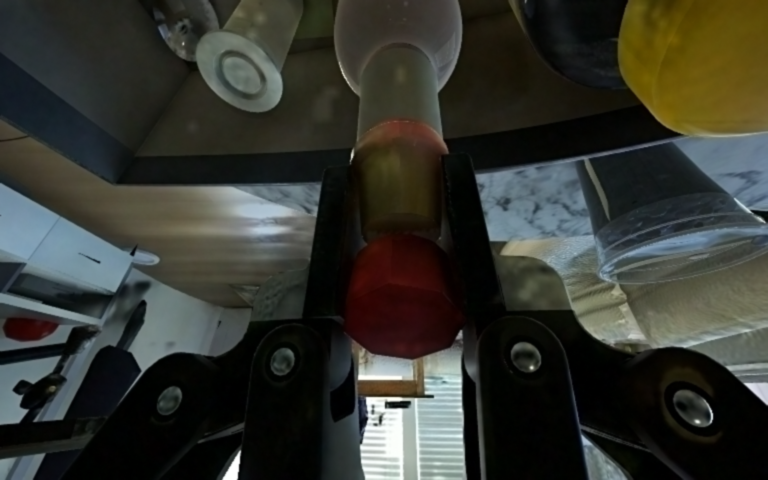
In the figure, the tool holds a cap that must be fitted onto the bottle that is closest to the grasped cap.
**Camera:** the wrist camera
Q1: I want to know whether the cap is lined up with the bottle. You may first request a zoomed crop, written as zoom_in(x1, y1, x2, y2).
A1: zoom_in(300, 160, 480, 340)
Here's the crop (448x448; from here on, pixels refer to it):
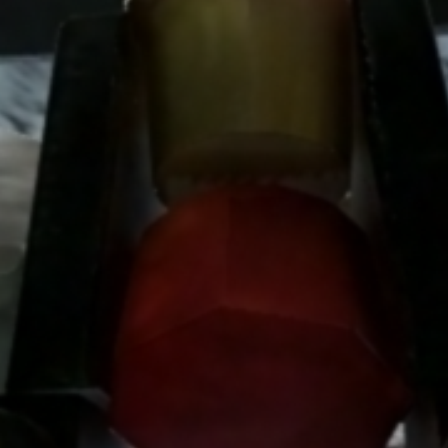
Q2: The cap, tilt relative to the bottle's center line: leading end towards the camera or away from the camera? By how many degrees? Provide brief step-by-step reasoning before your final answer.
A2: If it were straight, the cap would be seen about 68° from end-on
It's seen about 44° from end-on
Its back end leans 68 - 44 = 24° towards the camera, so its leading end points away from the camera
Answer: Away, 24 degrees
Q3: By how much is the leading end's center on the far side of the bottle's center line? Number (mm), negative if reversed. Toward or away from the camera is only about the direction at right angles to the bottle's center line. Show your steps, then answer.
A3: Leading end at (253, 284), bottle at (251, 188)
Gap along the axis ≈ 6.6 mm
Pushed straight on, it lands at (252, 222)
Its miss has a component of 34.0 px away from the camera
Scale that way ≈ 5.04 px/mm
Offset = 34.0 / 5.04 = 6.7 mm
Answer: 6.7
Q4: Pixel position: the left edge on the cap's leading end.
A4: (130, 285)
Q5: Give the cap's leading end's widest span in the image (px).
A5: 249 px
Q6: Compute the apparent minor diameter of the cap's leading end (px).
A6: 181 px
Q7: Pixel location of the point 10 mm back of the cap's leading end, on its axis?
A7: (254, 367)
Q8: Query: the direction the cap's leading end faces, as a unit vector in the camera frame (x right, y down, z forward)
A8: [0.05, -0.59, 0.80]
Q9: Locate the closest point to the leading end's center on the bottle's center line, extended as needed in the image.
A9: (252, 254)
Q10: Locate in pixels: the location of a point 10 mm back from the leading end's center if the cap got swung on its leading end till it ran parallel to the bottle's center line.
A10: (256, 390)
